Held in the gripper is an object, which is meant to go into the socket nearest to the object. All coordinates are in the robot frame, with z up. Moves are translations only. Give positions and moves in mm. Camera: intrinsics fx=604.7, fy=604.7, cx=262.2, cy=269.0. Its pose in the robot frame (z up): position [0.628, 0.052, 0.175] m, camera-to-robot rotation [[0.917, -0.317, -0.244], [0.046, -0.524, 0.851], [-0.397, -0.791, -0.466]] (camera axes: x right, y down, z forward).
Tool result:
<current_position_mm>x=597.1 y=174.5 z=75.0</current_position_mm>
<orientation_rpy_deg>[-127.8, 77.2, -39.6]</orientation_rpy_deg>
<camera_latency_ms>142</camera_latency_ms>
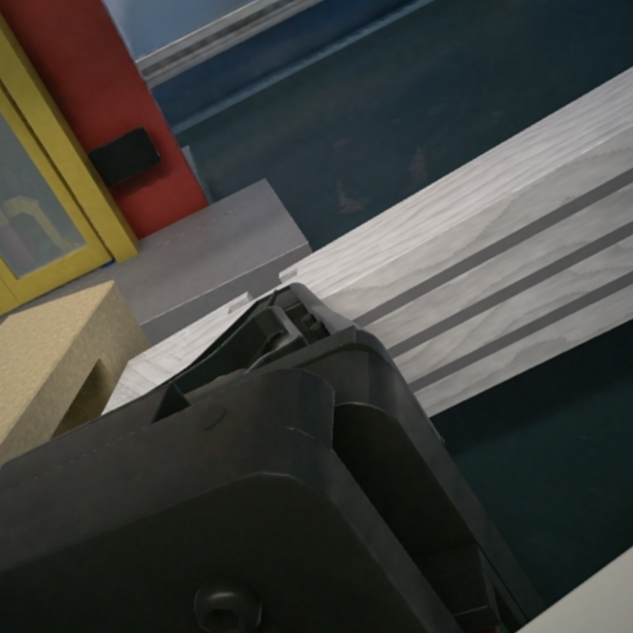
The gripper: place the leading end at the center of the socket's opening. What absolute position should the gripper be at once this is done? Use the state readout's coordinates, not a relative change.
x=588.3 y=166.9 z=81.0
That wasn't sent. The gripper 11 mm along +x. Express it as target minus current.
x=11.0 y=0.0 z=0.0
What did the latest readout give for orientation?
[-127.8, 77.2, -39.6]
